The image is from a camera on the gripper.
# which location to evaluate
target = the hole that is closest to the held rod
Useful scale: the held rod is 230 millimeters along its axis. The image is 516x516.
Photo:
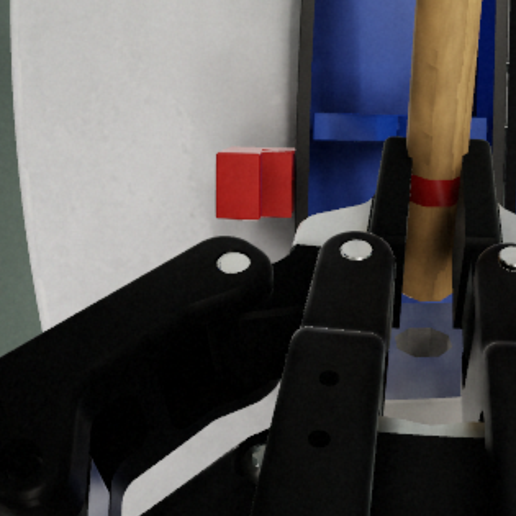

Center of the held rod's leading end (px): [426, 289]
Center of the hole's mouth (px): [423, 341]
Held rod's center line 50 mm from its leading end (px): [443, 68]
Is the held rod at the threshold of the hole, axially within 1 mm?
No
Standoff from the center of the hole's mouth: 17 mm
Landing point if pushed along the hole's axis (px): [422, 351]
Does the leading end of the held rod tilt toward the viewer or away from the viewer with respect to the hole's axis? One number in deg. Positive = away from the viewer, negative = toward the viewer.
4
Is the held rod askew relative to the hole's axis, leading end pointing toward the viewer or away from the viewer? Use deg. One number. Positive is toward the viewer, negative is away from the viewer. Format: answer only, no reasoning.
-4
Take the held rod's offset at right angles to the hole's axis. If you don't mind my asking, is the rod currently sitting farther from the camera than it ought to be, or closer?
closer
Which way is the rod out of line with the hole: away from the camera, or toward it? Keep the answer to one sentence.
It is out of line toward the camera.
